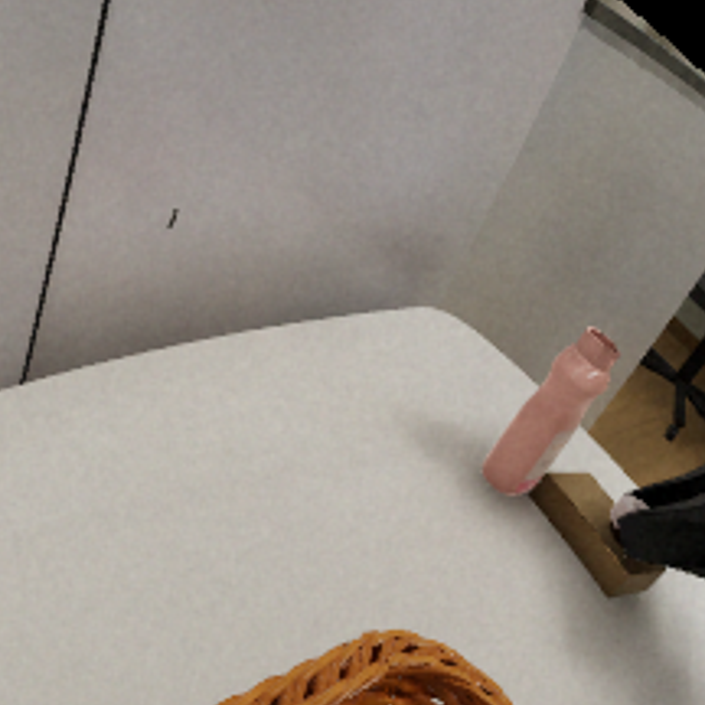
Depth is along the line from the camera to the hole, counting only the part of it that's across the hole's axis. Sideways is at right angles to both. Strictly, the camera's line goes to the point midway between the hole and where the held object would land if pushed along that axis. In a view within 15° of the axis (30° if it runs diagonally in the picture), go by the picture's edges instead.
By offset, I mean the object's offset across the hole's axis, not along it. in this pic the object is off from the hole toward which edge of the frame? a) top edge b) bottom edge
a
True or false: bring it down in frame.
True
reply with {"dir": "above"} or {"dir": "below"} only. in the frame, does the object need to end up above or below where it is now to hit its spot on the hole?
{"dir": "below"}
